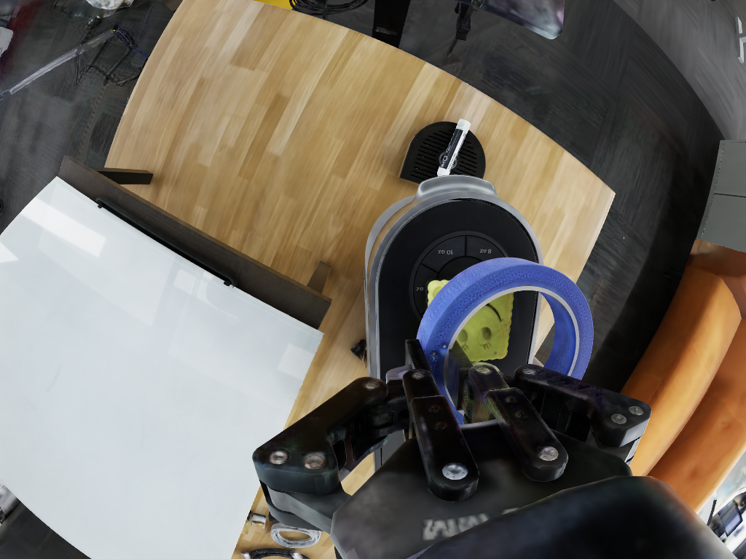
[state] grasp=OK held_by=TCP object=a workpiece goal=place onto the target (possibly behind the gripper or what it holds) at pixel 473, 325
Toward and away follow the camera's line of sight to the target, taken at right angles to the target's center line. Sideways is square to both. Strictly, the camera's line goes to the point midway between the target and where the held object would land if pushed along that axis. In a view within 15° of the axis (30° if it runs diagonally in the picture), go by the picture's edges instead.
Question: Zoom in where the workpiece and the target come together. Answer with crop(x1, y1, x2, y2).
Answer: crop(380, 230, 660, 510)
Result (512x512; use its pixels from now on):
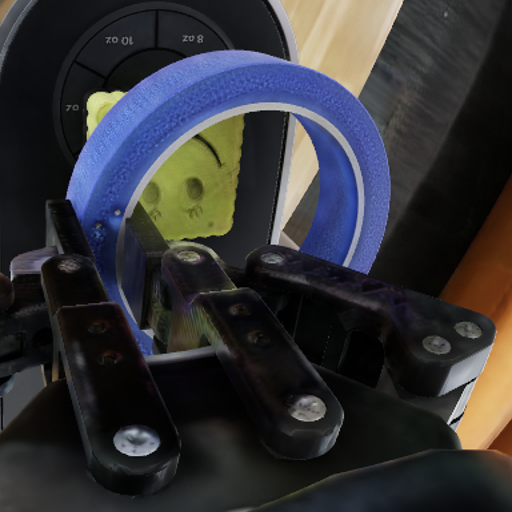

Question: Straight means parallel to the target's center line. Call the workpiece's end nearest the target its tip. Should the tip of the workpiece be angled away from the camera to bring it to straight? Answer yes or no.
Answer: no

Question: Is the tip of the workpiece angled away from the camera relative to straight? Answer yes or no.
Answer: yes

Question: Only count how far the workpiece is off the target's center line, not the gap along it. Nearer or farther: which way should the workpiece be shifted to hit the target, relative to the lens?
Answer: Nearer

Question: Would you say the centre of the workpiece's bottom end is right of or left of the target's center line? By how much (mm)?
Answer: 5 mm right

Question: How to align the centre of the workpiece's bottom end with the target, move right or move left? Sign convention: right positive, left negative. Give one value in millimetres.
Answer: -5

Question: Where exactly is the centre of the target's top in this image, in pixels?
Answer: [170, 175]

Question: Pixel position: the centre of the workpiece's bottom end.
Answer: [219, 209]

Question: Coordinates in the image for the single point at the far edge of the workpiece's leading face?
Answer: [293, 295]

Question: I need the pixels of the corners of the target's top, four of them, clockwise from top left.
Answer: [95, 103], [248, 96], [232, 235], [90, 250]

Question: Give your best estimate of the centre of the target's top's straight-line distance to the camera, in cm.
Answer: 19.5 cm

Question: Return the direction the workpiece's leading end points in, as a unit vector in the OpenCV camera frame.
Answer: [-0.02, -0.20, 0.98]

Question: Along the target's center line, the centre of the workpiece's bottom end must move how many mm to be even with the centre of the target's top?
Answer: 9 mm

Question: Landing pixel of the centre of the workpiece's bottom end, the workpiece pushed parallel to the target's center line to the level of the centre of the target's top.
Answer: [209, 198]

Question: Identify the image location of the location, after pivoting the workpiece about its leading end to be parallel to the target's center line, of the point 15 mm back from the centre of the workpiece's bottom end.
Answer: [238, 230]
